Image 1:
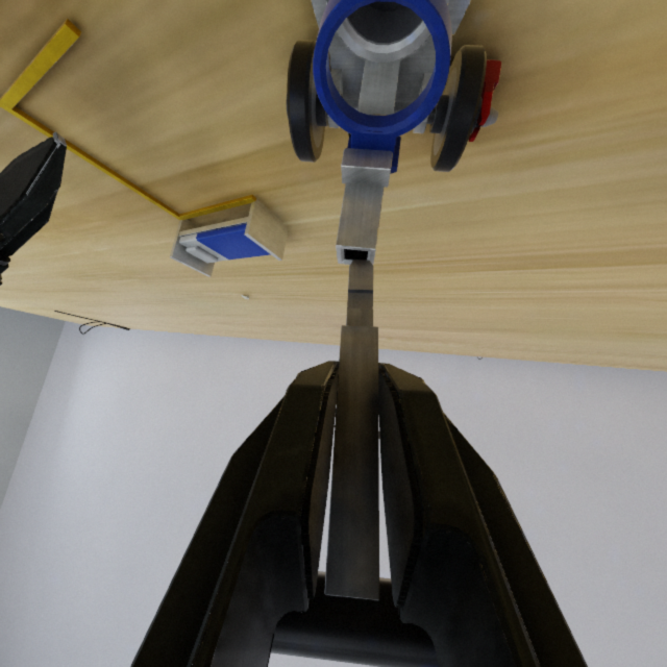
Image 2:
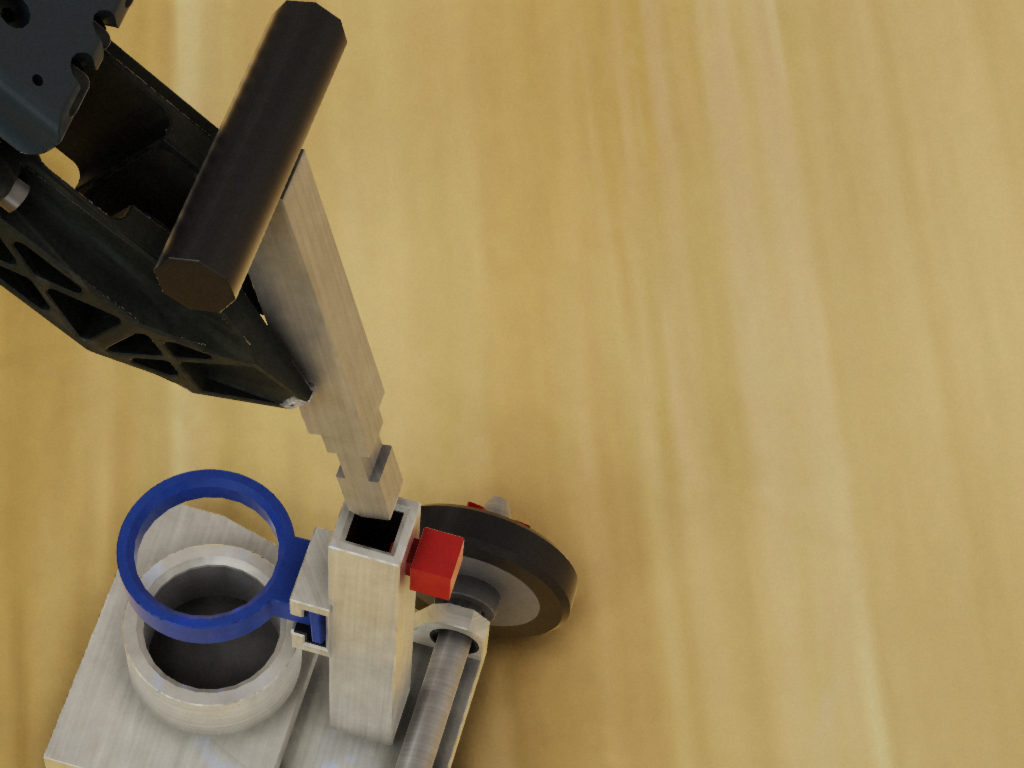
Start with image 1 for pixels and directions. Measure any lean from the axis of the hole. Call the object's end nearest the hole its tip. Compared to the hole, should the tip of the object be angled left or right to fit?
Right.
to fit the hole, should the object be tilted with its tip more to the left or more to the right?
right
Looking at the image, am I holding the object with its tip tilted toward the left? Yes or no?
Yes
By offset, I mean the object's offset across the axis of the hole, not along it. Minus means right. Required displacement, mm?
3 mm
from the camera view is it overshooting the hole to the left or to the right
to the right
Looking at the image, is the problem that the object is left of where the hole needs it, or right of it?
It's right of it.
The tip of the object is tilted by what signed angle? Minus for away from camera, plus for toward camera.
-15°
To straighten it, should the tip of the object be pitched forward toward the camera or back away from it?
The tip should be pitched forward toward the camera.
